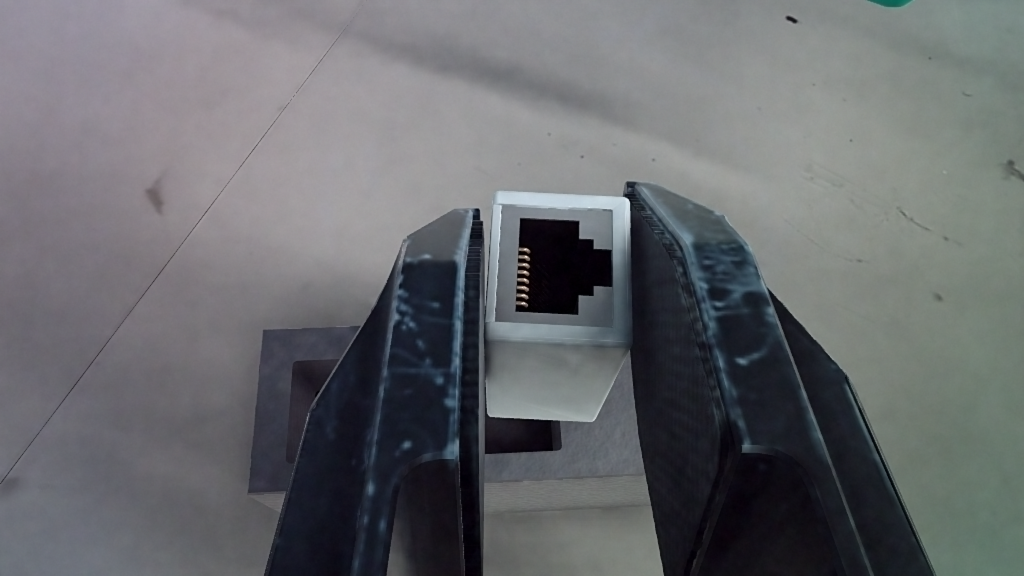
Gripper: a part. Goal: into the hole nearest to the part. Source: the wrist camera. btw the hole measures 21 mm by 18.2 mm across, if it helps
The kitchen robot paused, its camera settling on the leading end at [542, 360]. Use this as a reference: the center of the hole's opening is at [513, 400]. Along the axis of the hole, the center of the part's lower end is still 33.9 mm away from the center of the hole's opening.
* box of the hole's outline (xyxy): [466, 349, 562, 454]
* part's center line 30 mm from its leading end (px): [557, 281]
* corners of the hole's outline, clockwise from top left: [466, 353], [554, 349], [562, 450], [469, 454]
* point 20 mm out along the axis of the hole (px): [515, 369]
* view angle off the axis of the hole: 16.0°
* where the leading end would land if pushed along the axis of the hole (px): [533, 415]
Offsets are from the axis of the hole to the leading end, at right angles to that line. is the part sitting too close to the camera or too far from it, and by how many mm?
too close to the camera, 3 mm
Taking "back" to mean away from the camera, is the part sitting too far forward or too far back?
too far forward
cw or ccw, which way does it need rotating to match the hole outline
ccw
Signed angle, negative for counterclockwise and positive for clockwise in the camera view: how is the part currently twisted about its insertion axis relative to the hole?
5.7°
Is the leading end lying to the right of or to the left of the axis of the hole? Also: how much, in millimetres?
right, 4 mm
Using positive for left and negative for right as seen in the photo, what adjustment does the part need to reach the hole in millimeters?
+4 mm
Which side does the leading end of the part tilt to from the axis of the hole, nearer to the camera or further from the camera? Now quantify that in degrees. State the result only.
further, 0.6°
